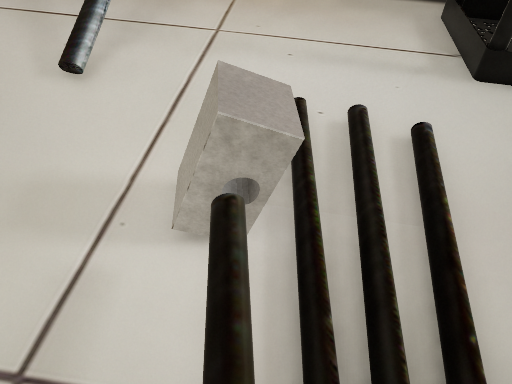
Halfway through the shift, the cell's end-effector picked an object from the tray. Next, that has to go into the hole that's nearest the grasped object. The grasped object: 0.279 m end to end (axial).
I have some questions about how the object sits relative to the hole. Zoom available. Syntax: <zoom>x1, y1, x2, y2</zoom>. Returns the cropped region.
<zoom>140, 120, 340, 320</zoom>
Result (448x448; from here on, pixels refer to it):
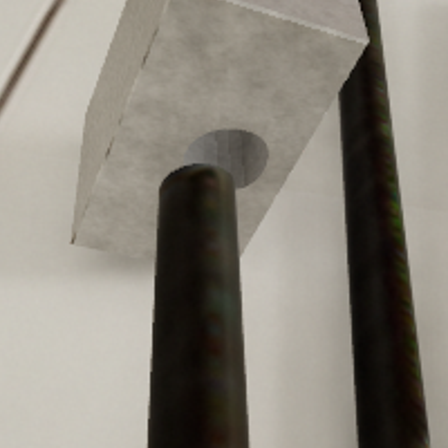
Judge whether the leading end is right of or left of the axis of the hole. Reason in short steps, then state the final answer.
Leading end at [198, 193], hole at [227, 159]
Gap along the axis ≈ 22.9 mm
Pushed straight in, it lands at [196, 127]
Its miss has a component of 29.0 px left
Scale that way ≈ 3.93 px/mm
Offset = 29.0 / 3.93 = 7.4 mm
=> Left
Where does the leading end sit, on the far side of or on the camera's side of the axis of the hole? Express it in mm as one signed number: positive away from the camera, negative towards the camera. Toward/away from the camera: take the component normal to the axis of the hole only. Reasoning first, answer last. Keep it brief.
Leading end at [198, 193], hole at [227, 159]
Gap along the axis ≈ 22.9 mm
Pushed straight in, it lands at [196, 127]
Its miss has a component of 33.6 px towards the camera
Scale that way ≈ 2.9 px/mm
Offset = 33.6 / 2.9 = 11.6 mm
=> -11.6
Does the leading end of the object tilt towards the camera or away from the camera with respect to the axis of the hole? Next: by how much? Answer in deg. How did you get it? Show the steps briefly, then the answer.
If it were straight, the object would be seen about 46° from end-on
It's seen about 40° from end-on
Its tail end leans 46 - 40 = 6° towards the camera, so its leading end points away from the camera
=> 6° away
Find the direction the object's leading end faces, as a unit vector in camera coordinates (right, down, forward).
[-0.06, -0.62, 0.78]
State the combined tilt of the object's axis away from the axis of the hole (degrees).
5
